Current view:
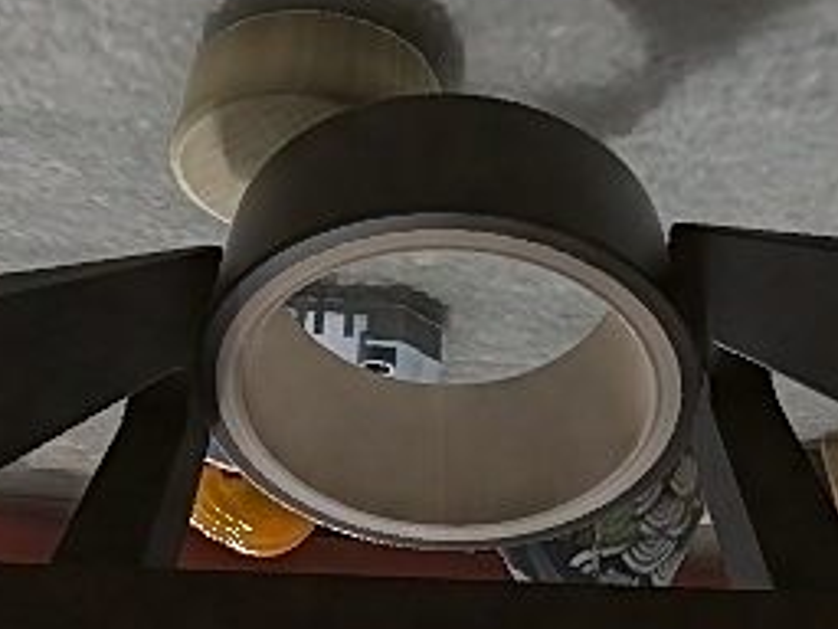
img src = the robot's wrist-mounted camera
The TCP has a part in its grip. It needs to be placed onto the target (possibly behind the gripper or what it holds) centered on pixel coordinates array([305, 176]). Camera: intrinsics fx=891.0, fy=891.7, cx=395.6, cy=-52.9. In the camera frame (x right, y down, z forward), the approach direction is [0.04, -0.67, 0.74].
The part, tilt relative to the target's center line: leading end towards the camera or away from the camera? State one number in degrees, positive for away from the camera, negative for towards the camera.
+15
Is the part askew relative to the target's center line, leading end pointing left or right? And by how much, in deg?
right, 1°
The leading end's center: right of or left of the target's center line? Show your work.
Leading end at [444, 267], target at [305, 176]
Gap along the axis ≈ 8.4 mm
Pushed straight on, it lands at [444, 201]
Its miss has a component of 140.3 px right
Scale that way ≈ 8.42 px/mm
Offset = 140.3 / 8.42 = 16.7 mm
=> right
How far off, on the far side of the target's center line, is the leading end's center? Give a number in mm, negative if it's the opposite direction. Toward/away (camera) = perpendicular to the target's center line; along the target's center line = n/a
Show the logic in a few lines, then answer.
Leading end at [444, 267], target at [305, 176]
Gap along the axis ≈ 8.4 mm
Pushed straight on, it lands at [444, 201]
Its miss has a component of 16.6 px away from the camera
Scale that way ≈ 4.69 px/mm
Offset = 16.6 / 4.69 = 3.5 mm
=> +3.5
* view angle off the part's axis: 46°
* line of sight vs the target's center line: 57°
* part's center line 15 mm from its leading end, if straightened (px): [445, 406]
